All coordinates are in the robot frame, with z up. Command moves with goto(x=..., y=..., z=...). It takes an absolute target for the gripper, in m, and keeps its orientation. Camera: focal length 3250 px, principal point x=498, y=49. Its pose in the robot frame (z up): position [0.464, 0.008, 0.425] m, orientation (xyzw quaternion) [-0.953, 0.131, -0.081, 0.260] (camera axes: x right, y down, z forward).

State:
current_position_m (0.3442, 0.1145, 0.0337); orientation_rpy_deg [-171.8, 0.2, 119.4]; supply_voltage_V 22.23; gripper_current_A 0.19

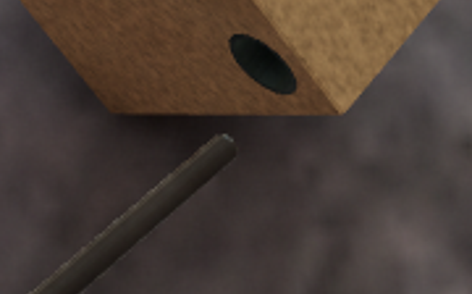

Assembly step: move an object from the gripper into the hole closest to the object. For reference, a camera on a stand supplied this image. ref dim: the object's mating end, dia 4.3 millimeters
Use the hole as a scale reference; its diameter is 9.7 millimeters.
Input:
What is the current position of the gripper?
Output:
(0.3442, 0.1145, 0.0337)
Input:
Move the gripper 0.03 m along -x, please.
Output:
goto(x=0.3142, y=0.1145, z=0.0337)
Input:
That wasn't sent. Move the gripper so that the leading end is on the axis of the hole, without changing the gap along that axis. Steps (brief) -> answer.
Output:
Now at (0.3442, 0.1145, 0.0337)
Move by (-0.0030, 0.0038, -0.0031)
x: 0.3442 - 0.0030 = 0.3412
y: 0.1145 + 0.0038 = 0.1183
z: 0.0337 - 0.0031 = 0.0306
So: goto(x=0.3412, y=0.1183, z=0.0306)
